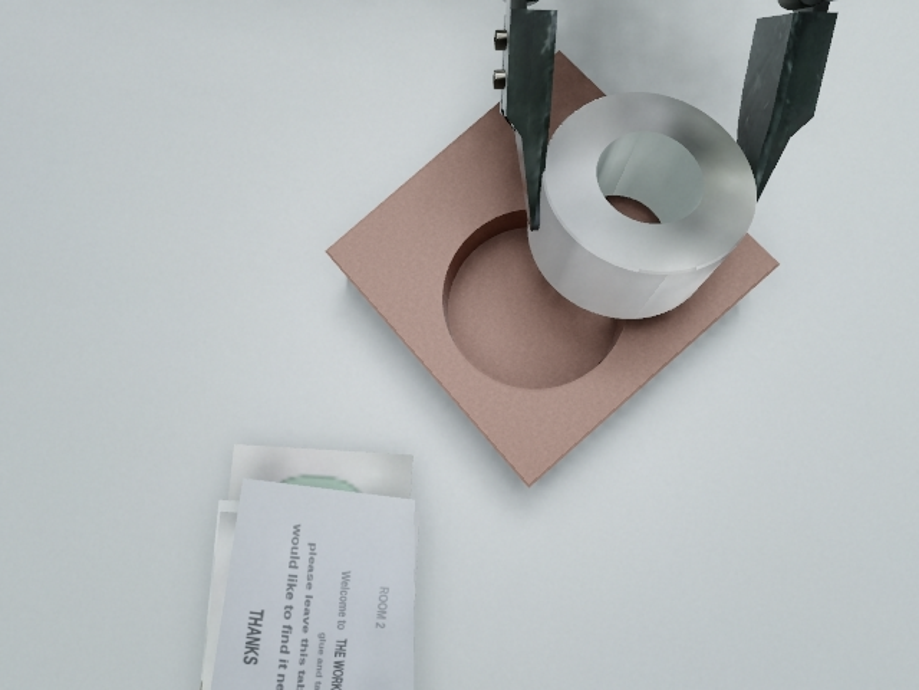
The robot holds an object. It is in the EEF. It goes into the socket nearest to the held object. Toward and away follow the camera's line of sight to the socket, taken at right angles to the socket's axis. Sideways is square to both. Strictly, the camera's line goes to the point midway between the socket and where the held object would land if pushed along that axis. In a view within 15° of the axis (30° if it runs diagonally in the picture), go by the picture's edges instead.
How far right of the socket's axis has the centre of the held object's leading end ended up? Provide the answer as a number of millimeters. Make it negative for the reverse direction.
19.6
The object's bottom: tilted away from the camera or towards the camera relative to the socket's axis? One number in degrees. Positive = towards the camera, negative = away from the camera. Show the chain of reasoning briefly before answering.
Bottom at (619, 234)
30 mm back along its center line: (647, 182)
If it were straight, that would be at (637, 201)
The difference has a component of 22.9 px away from the camera
At about 3.26 px/mm, that's 22.9 / 3.26 = 7.0 mm
Its rear end leans asin(7.0 / 30) = 13° that way, so its bottom points towards the camera
Answer: 13
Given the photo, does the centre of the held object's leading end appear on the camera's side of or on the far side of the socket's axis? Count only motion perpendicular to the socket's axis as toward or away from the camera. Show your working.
Bottom at (619, 234), socket at (534, 297)
Gap along the axis ≈ 8.5 mm
Pushed straight in, it lands at (615, 242)
Its miss has a component of 78.8 px away from the camera
Scale that way ≈ 2.75 px/mm
Offset = 78.8 / 2.75 = 28.7 mm
Answer: far side
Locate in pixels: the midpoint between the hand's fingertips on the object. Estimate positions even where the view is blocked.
(633, 235)
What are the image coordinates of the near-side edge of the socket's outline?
(500, 383)
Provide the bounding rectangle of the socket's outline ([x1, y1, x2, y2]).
[442, 208, 628, 389]
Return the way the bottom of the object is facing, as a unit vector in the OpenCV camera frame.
[-0.03, 0.35, 0.94]
